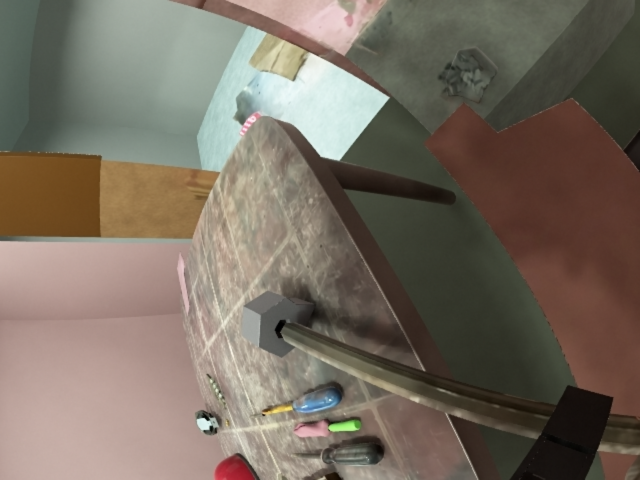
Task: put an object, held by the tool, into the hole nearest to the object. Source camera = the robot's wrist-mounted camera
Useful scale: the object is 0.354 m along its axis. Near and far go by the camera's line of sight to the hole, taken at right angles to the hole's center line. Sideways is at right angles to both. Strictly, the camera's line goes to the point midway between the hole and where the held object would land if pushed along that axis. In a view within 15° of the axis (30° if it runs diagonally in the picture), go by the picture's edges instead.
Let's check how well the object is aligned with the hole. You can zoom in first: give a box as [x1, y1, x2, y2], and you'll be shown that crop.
[230, 270, 330, 370]
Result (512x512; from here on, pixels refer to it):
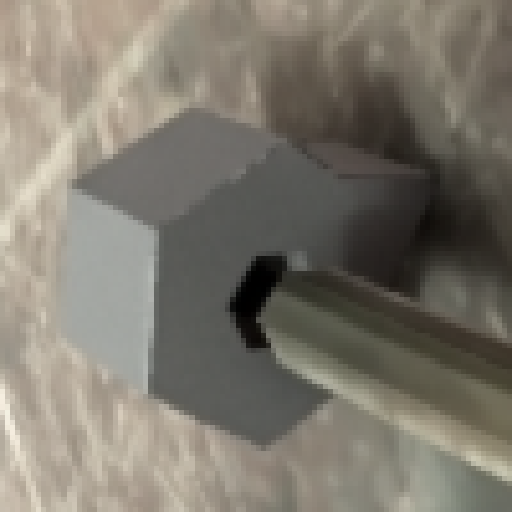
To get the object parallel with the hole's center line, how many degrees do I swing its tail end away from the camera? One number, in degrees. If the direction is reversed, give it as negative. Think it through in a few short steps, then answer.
Leading end at (299, 311)
50 mm back along its center line: (469, 392)
If it were straight, that would be at (466, 391)
The difference has a component of 2.8 px away from the camera
At about 3.91 px/mm, that's 2.8 / 3.91 = 0.7 mm
Its tail end leans asin(0.7 / 50) = 1° that way, so its leading end points toward the camera
Answer: -1
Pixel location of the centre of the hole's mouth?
(275, 301)
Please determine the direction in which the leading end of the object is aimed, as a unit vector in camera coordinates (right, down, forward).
[-0.67, -0.04, 0.74]
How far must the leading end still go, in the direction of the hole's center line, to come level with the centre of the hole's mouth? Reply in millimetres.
10.4 mm
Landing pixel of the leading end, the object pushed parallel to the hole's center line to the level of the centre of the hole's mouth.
(270, 297)
